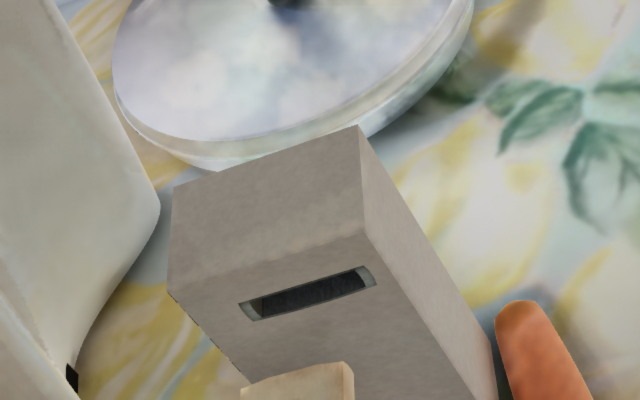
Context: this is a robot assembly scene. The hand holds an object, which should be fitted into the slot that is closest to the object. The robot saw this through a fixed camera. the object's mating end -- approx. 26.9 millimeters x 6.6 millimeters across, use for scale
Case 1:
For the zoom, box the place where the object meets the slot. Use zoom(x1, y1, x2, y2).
zoom(180, 190, 390, 400)
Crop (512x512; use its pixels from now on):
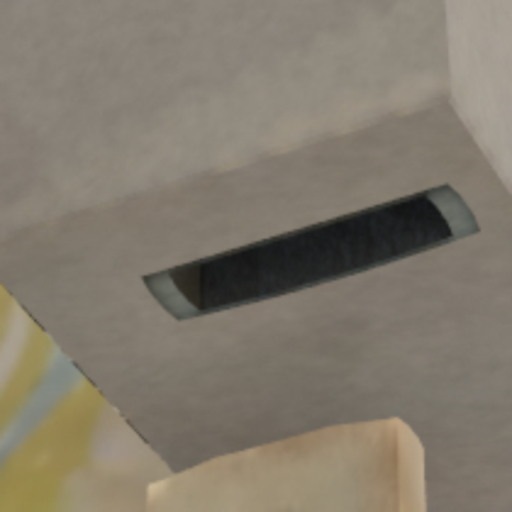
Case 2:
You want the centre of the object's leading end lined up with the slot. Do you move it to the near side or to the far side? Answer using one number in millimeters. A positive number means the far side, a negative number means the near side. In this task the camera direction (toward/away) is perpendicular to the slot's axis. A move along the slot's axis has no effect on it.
-3.9
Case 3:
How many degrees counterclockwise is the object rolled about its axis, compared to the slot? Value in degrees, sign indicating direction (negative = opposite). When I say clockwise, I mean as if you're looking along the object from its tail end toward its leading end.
1
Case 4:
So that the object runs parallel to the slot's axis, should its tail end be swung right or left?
right
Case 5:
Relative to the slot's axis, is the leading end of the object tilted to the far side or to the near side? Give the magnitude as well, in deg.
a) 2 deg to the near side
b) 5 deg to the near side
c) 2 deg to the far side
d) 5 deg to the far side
c
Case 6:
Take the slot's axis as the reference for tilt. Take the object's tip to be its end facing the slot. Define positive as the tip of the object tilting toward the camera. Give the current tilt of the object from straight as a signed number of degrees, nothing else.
-2
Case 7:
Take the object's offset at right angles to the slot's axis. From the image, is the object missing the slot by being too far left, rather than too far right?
Yes
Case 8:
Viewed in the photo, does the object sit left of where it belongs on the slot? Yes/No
Yes
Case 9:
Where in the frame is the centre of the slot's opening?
(311, 256)
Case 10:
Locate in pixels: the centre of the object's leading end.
(283, 455)
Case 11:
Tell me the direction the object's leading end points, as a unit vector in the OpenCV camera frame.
[0.00, -0.72, 0.69]
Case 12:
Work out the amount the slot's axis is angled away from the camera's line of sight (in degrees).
53
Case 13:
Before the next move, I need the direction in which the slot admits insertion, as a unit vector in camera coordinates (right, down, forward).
[-0.03, -0.74, 0.67]
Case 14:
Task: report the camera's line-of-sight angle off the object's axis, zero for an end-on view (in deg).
55
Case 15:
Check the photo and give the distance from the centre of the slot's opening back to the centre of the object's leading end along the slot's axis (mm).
20.1
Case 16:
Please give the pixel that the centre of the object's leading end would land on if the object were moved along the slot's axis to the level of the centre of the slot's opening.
(280, 281)
